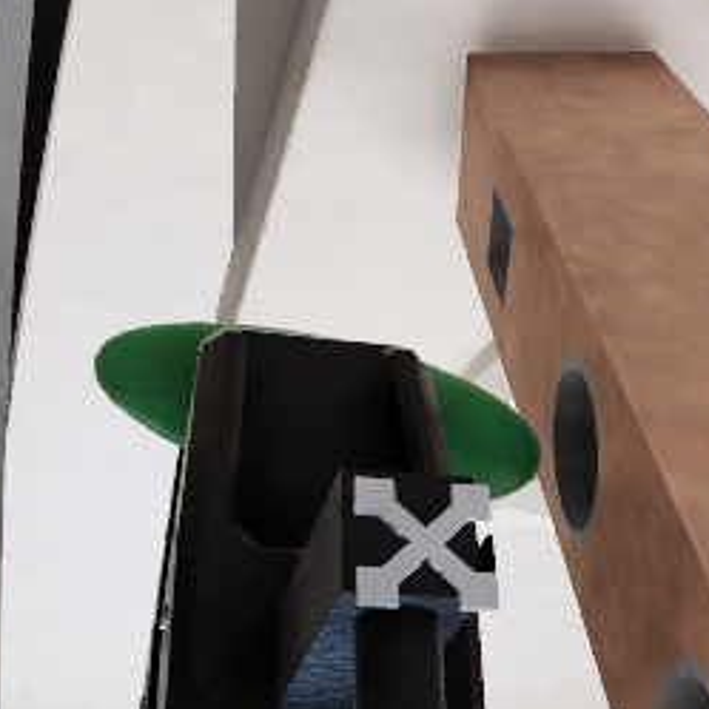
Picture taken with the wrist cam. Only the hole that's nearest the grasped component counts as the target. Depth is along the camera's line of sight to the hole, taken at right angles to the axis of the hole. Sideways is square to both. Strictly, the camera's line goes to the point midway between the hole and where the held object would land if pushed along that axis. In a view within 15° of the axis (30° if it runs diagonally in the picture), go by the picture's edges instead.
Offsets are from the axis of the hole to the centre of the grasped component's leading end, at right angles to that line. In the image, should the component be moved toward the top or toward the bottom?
Top

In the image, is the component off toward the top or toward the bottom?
Bottom

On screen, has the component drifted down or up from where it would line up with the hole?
Down

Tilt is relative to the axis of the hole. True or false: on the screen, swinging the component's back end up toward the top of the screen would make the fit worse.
True
